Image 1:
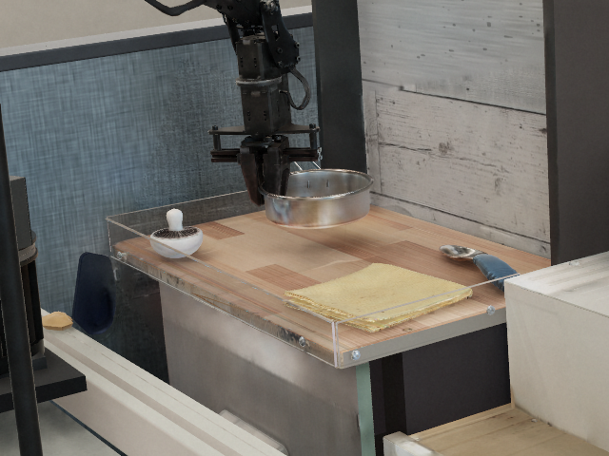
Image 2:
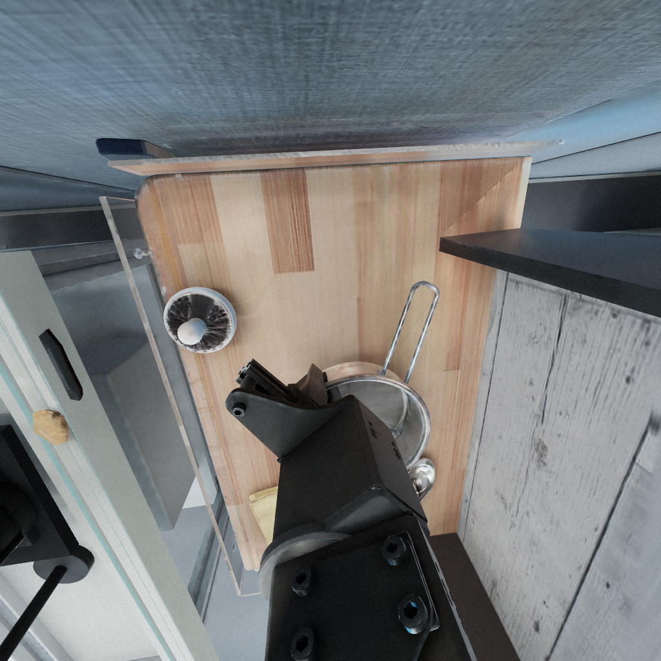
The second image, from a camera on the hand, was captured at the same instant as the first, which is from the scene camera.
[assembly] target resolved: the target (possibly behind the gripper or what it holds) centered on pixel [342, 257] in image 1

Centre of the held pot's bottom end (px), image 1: [318, 215]
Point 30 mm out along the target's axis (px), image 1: [340, 222]
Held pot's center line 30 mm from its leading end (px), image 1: [315, 181]
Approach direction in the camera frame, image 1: [0.08, 0.96, 0.26]
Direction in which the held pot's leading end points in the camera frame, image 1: [0.06, 0.96, 0.28]
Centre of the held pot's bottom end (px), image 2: [351, 411]
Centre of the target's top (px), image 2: [351, 414]
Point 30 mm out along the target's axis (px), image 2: [358, 438]
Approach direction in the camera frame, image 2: [-0.10, -0.36, 0.93]
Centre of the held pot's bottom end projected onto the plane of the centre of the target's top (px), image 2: [345, 387]
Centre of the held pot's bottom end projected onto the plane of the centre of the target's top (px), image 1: [320, 251]
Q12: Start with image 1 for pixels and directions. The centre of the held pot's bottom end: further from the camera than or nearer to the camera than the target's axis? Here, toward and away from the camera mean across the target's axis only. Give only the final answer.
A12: Further
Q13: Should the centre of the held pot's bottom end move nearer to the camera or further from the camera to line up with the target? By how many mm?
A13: Nearer, 22.2 mm
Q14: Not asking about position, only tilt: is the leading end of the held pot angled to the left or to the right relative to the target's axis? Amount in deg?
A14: Left, 1°
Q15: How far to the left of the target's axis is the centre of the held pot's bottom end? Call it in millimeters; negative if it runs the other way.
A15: 18.1
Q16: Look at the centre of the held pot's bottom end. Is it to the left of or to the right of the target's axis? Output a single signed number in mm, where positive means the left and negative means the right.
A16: 18.1
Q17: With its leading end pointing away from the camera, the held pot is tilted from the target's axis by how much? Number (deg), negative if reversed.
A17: 1
